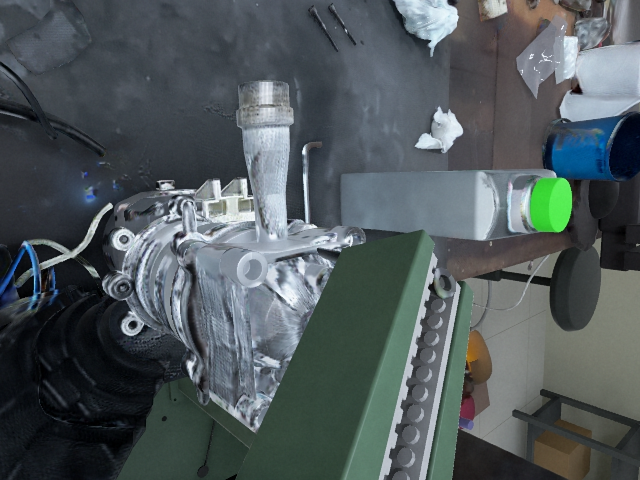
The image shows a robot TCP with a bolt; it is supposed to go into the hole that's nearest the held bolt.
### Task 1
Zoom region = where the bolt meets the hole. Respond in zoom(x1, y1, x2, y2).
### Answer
zoom(230, 150, 400, 320)
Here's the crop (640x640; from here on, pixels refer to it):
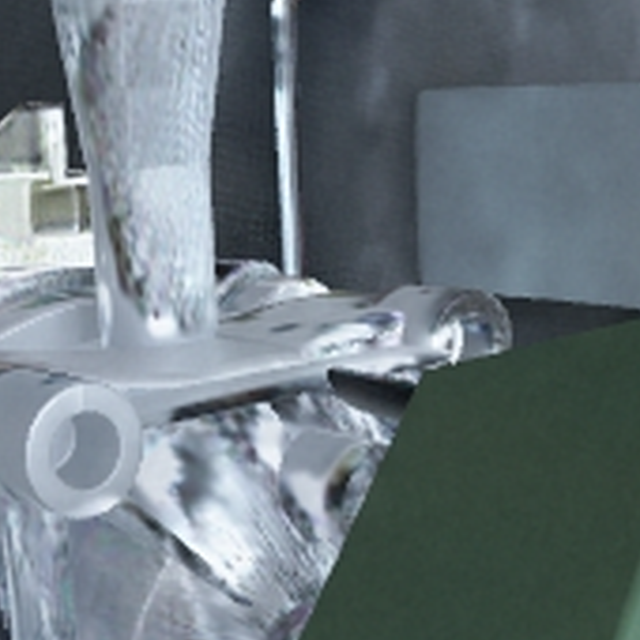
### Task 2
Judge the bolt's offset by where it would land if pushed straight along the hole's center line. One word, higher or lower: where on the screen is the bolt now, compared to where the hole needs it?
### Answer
higher
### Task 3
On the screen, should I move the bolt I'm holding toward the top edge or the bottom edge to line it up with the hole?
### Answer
bottom
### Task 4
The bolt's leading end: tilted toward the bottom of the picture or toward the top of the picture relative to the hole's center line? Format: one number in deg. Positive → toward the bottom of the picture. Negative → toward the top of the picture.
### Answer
-2
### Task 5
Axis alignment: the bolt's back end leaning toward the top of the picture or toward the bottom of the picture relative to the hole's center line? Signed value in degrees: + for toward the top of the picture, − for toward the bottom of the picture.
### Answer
-2
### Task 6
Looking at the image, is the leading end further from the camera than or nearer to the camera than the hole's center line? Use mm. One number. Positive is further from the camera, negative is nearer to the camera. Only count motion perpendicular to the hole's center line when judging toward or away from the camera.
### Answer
13.3
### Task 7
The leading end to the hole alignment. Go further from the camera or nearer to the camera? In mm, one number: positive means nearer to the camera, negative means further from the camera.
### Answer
13.3
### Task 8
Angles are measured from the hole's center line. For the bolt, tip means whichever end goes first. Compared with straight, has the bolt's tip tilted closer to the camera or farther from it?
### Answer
Farther from the camera.
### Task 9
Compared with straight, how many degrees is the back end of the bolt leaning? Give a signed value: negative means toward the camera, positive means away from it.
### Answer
-7°
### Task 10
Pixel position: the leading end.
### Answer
(345, 388)
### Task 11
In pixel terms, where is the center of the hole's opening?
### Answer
(87, 450)
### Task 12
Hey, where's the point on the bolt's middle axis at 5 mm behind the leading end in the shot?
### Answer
(380, 397)
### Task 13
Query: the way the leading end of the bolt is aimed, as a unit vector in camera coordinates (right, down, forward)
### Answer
[-0.55, -0.11, 0.83]
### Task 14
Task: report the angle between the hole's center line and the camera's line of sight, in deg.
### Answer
33 degrees
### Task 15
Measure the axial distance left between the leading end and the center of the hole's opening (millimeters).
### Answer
15.1 mm
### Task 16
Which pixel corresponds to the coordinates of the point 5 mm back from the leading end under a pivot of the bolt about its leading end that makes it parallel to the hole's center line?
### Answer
(386, 395)
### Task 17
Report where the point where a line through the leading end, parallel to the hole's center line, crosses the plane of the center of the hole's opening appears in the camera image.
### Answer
(235, 368)
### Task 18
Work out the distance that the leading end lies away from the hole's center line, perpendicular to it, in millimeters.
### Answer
16.4 mm
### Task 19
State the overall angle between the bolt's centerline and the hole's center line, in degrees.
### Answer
7 degrees
